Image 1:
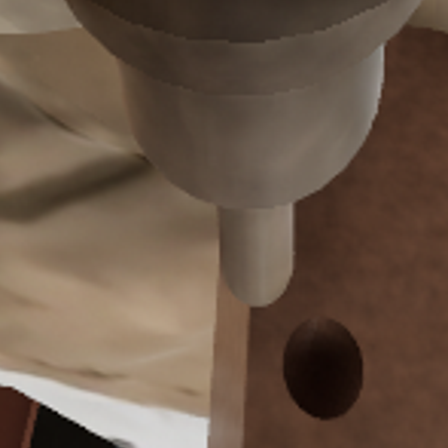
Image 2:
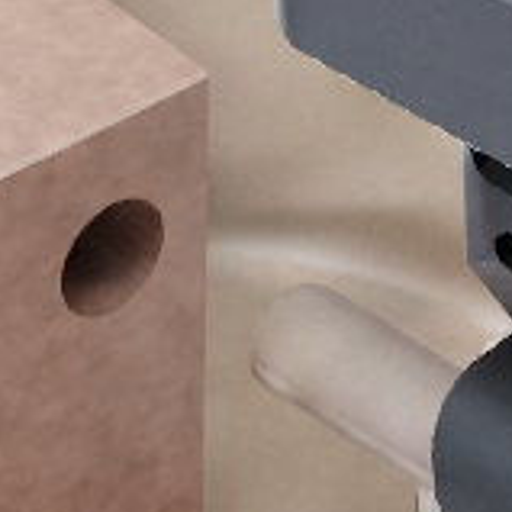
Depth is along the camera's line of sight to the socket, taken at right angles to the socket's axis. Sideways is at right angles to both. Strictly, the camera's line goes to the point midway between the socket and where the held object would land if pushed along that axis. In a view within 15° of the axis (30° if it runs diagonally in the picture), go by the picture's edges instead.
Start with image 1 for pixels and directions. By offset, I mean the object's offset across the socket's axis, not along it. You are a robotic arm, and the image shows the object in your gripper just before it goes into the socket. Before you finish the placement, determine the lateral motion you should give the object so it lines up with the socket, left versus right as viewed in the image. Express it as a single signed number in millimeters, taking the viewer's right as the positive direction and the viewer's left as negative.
+8 mm
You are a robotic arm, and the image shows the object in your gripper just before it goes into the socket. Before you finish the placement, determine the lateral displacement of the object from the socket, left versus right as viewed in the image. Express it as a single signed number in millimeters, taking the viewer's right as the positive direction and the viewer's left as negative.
-8 mm
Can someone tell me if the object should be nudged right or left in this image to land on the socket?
It should be nudged right.
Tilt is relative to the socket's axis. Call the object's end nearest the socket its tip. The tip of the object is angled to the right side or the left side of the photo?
It is angled to the right side.
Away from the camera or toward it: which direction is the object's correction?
Toward the camera.
